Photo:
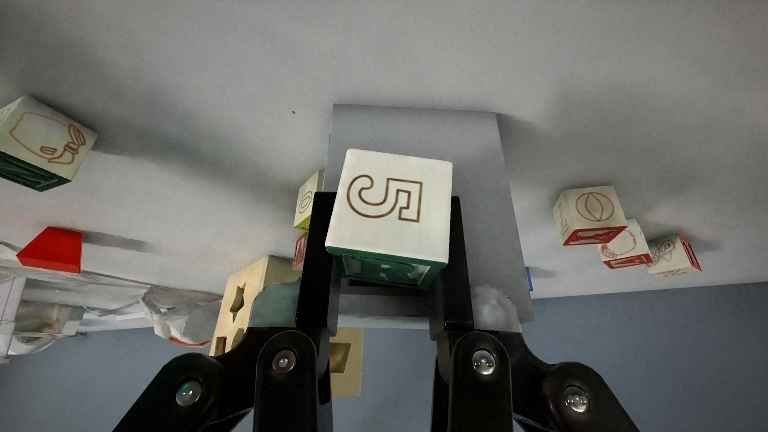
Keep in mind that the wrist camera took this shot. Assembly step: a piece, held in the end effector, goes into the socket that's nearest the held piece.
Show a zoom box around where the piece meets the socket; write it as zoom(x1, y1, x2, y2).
zoom(300, 160, 470, 330)
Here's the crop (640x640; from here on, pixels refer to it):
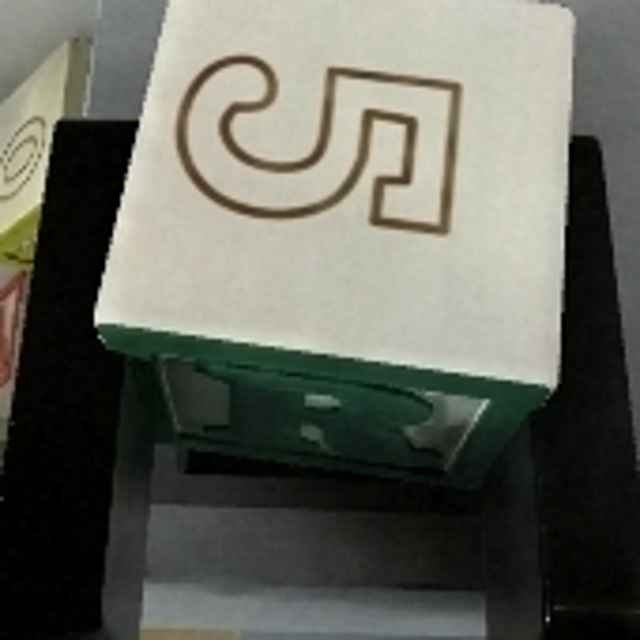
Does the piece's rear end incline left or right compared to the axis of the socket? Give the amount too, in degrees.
left, 1°
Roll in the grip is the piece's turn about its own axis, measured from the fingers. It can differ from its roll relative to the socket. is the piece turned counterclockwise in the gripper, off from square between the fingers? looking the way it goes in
no
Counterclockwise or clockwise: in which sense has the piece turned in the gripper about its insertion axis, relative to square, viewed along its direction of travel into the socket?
Clockwise
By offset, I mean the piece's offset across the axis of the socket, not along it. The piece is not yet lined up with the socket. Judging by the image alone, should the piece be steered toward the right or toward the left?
Toward the right
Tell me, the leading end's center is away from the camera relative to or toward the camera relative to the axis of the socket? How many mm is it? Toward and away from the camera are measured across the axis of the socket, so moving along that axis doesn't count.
toward, 1 mm
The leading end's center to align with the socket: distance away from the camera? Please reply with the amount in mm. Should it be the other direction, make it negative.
1
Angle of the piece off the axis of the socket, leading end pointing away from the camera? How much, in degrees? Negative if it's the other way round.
1
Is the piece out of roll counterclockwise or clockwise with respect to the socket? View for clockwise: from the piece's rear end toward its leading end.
clockwise
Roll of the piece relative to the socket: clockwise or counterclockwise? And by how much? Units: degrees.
clockwise, 7°
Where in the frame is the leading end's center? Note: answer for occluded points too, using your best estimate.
[330, 307]
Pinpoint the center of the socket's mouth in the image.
[347, 320]
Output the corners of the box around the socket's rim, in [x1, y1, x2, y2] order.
[174, 173, 515, 485]
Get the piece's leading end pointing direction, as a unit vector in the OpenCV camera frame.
[-0.03, 0.44, 0.90]
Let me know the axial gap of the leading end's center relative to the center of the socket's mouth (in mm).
5 mm
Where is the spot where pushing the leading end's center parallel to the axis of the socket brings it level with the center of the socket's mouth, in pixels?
[327, 327]
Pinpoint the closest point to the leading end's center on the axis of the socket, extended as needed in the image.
[351, 300]
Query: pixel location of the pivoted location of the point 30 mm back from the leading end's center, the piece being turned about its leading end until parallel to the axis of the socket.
[357, 149]
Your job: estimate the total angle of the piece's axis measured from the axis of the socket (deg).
1°
